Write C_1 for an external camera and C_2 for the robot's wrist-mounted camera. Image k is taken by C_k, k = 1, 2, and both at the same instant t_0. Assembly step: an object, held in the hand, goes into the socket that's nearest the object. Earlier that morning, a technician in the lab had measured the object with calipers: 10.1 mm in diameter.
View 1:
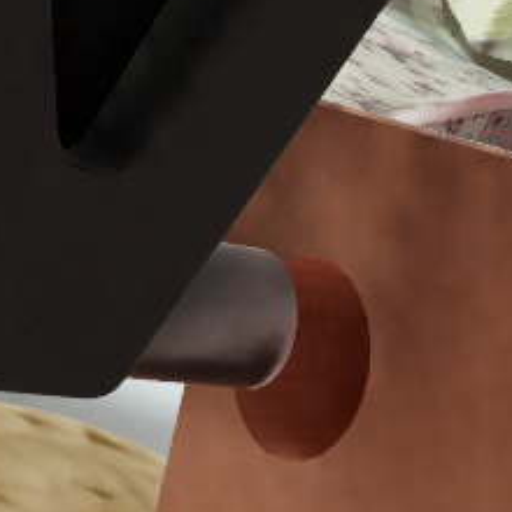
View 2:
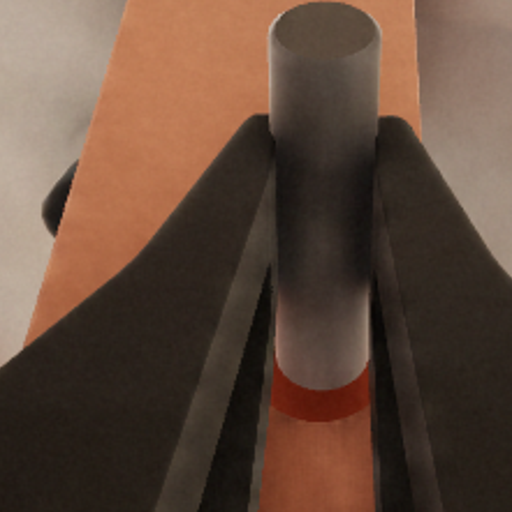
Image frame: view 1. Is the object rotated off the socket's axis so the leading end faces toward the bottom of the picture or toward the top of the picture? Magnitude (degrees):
1 deg up
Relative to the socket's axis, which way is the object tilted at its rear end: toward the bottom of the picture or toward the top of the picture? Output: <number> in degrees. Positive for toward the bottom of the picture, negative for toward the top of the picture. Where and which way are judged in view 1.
1
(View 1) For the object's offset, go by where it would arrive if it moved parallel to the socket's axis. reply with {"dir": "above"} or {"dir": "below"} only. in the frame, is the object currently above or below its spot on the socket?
{"dir": "above"}
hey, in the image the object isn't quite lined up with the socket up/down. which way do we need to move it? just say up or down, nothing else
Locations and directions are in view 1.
down
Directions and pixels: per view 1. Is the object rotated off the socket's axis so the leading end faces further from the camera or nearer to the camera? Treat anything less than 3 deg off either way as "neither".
neither
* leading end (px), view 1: [268, 321]
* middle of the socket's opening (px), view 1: [299, 359]
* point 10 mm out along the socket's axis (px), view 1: [192, 344]
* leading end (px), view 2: [322, 360]
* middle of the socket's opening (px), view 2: [320, 362]
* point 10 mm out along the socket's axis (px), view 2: [319, 303]
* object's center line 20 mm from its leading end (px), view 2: [323, 228]
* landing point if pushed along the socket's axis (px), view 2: [323, 380]
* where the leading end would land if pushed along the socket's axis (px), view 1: [304, 326]
